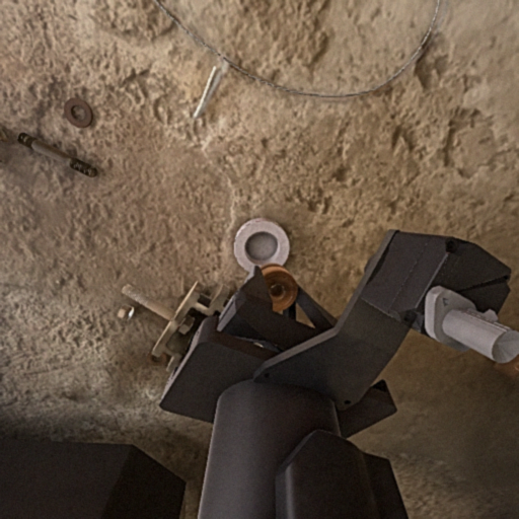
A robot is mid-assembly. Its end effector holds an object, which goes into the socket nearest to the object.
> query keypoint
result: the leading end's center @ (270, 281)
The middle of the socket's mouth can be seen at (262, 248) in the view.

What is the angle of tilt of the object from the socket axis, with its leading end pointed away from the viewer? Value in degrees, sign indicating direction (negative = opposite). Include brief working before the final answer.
Leading end at (270, 281)
20 mm back along its center line: (275, 289)
If it were straight, that would be at (272, 291)
The difference has a component of 1.2 px toward the viewer
At about 1.16 px/mm, that's 1.2 / 1.16 = 1.0 mm
Its rear end leans asin(1.0 / 20) = 3° that way, so its leading end points away from the viewer
Answer: 3
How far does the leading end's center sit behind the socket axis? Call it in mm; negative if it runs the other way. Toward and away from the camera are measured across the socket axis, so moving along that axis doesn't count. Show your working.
Leading end at (270, 281), socket at (262, 248)
Gap along the axis ≈ 36.3 mm
Pushed straight in, it lands at (267, 267)
Its miss has a component of 19.0 px away from the viewer
Scale that way ≈ 0.96 px/mm
Offset = 19.0 / 0.96 = 19.8 mm
Answer: 19.8
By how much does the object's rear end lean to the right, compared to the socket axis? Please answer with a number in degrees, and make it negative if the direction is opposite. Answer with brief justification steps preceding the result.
Leading end at (270, 281)
20 mm back along its center line: (275, 289)
If it were straight, that would be at (272, 291)
The difference has a component of 2.9 px to the right
At about 1.28 px/mm, that's 2.9 / 1.28 = 2.3 mm
Its rear end leans asin(2.3 / 20) = 7° that way, so its leading end points to the left
Answer: 7
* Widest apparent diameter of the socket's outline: 35 px
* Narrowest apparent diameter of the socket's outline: 34 px
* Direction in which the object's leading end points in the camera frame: [-0.14, -0.23, 0.96]
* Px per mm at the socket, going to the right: 1.0
